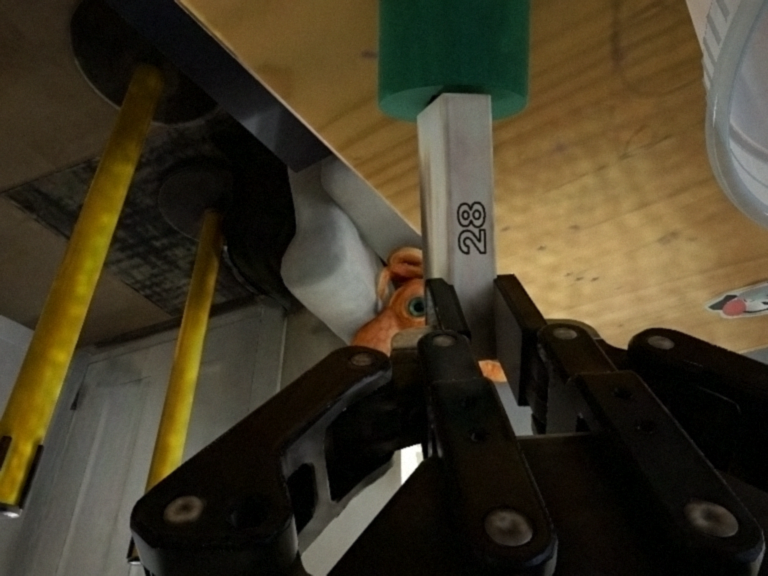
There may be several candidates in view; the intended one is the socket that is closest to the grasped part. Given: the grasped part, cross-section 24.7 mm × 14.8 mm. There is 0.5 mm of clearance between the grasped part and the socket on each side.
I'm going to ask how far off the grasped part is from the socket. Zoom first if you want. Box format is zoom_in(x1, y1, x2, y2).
zoom_in(290, 0, 680, 390)
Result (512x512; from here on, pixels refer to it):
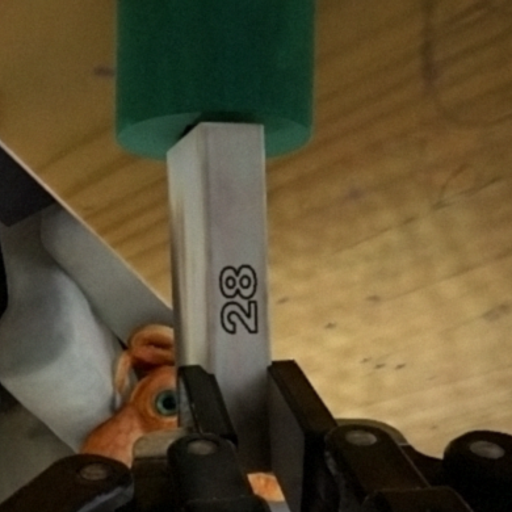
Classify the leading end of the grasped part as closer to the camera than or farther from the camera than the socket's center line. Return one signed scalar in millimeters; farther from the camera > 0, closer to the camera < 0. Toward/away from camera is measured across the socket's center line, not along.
-9.6
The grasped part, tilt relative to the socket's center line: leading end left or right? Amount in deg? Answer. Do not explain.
left, 3.1°
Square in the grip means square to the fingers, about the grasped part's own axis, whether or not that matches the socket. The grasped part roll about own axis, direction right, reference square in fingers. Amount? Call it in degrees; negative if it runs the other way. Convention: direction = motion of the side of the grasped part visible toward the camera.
12.5
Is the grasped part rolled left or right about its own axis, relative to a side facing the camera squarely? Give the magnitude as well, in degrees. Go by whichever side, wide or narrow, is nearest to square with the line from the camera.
right, 20.9°
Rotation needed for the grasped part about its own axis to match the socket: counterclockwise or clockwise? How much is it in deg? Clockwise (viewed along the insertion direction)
counterclockwise, 10.5°
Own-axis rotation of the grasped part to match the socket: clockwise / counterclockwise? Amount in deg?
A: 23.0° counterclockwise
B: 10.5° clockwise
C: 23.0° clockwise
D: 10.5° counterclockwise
D
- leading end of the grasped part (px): (212, 137)
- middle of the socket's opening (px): (212, 141)
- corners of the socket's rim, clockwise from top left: (187, 124), (257, 126), (234, 155), (173, 153)
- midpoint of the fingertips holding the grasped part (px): (234, 404)
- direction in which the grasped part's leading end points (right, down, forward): [-0.04, -1.00, -0.04]
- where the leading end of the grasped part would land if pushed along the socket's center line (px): (212, 129)
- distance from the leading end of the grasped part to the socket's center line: 9.6 mm
